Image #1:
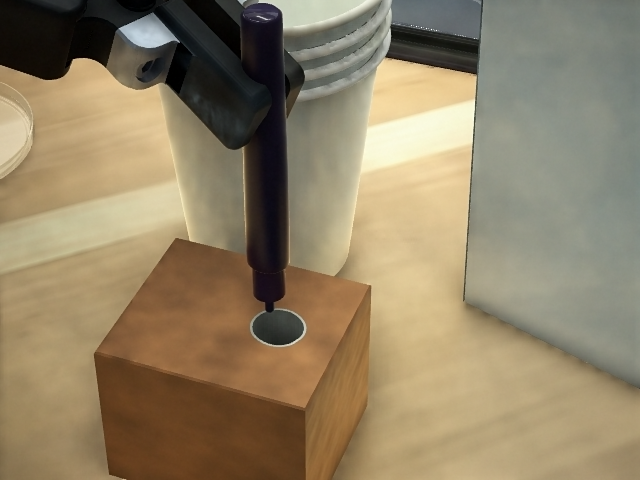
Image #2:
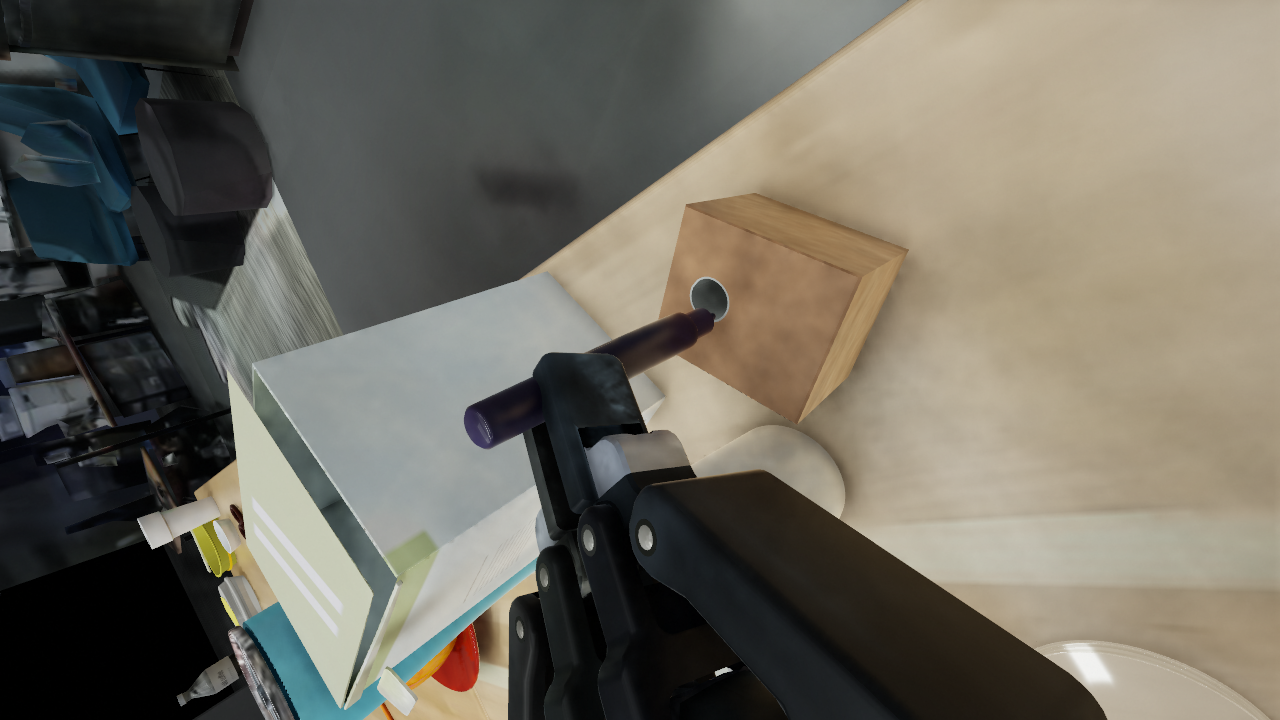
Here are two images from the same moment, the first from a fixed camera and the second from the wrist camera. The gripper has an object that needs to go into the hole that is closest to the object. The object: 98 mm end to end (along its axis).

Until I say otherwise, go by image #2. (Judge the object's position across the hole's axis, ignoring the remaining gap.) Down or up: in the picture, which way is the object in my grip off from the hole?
down
